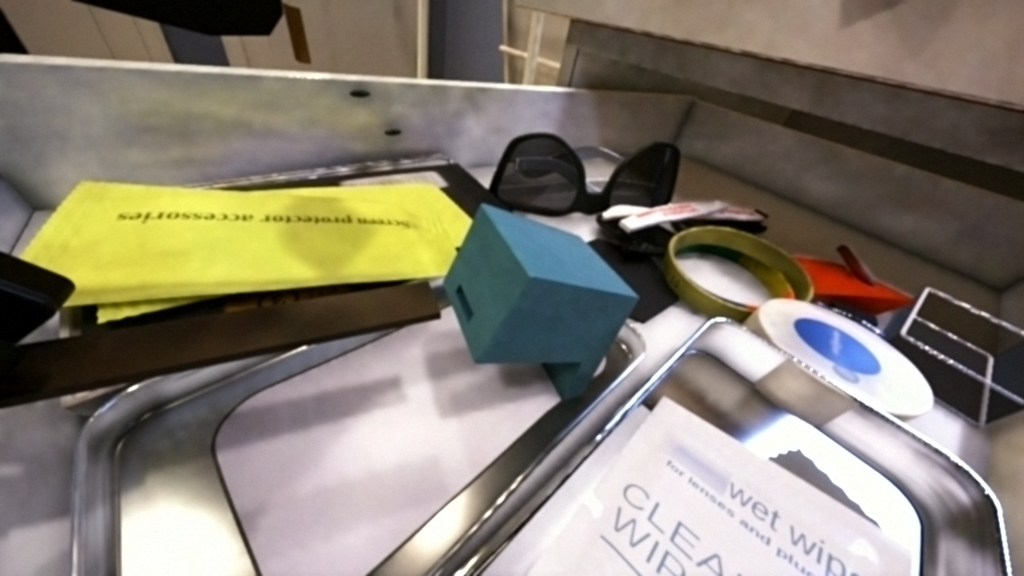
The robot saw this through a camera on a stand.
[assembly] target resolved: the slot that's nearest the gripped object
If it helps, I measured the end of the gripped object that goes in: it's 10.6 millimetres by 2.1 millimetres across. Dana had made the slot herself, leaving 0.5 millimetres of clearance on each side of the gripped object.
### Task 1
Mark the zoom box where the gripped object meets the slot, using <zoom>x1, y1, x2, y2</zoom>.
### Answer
<zoom>240, 80, 540, 380</zoom>
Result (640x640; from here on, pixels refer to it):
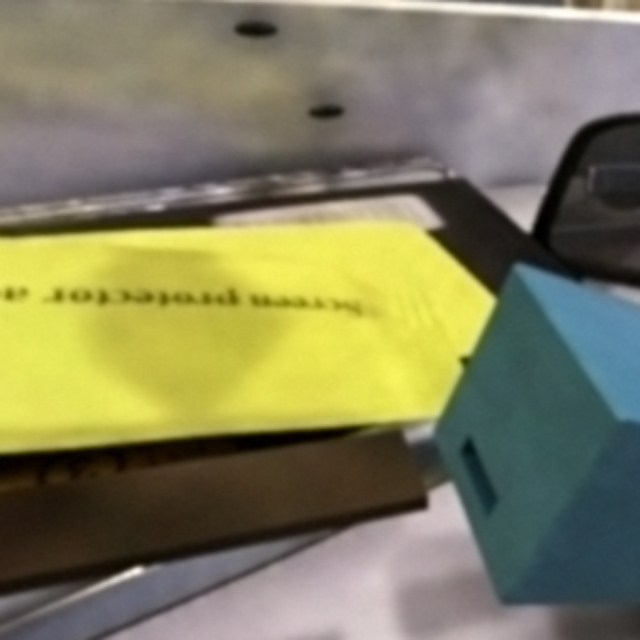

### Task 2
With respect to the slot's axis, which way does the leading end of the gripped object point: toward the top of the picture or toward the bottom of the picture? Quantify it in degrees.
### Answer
Up, 17°

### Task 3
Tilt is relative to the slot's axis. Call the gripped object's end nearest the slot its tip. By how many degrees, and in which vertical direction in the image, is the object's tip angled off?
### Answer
17° up

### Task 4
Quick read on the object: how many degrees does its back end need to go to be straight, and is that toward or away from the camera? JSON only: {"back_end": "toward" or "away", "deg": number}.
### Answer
{"back_end": "toward", "deg": 17}

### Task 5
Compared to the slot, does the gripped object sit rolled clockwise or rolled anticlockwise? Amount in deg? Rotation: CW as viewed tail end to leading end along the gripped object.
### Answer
Clockwise, 2°

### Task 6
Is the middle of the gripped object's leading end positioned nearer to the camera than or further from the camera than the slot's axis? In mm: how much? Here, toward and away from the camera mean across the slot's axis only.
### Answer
Nearer, 3.8 mm
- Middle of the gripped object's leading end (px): (417, 467)
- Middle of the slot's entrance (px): (477, 475)
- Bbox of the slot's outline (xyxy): [459, 434, 498, 519]
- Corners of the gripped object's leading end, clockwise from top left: (407, 427), (428, 496), (429, 509), (408, 441)
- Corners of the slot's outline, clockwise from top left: (469, 434), (498, 500), (487, 519), (459, 452)
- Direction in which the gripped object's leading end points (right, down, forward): [0.92, -0.17, 0.35]
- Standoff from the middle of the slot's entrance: 9.4 mm
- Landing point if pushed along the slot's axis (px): (494, 476)
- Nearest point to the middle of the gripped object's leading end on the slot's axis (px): (403, 466)
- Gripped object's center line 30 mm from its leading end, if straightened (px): (67, 427)
